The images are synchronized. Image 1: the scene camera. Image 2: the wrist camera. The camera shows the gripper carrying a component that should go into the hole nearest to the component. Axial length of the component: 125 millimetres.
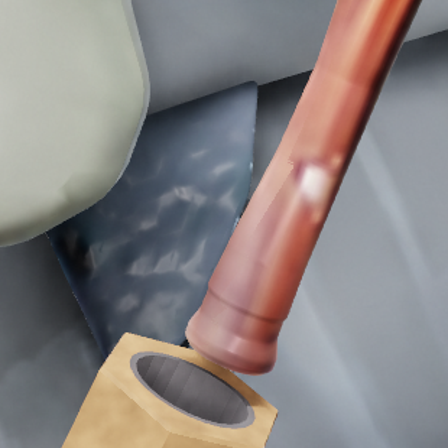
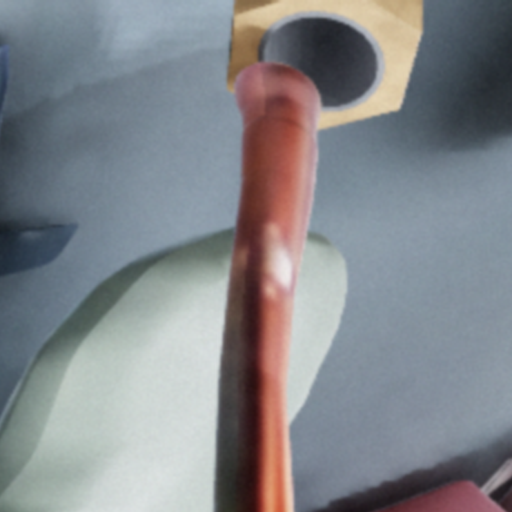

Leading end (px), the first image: x=225, y=358
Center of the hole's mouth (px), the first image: x=192, y=389
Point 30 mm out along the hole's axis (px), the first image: x=300, y=175
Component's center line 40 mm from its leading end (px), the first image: x=349, y=61
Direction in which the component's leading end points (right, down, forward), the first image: [-0.35, 0.88, 0.32]
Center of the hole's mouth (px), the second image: x=320, y=64
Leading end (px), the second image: x=277, y=86
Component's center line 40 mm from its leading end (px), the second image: x=263, y=400
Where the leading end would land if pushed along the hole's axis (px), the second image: x=279, y=63
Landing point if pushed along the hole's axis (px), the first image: x=213, y=383
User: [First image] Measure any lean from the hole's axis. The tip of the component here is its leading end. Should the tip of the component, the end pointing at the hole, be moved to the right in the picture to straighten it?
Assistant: No
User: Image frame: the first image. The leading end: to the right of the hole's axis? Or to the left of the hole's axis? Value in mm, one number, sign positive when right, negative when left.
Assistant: 1.9
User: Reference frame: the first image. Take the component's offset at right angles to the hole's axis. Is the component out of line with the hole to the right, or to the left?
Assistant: right
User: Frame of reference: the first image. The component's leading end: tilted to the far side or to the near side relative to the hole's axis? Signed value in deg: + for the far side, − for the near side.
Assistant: 0
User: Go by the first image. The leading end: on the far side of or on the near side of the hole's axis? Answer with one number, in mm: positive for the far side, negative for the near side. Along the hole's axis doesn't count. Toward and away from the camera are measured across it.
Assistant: 4.4
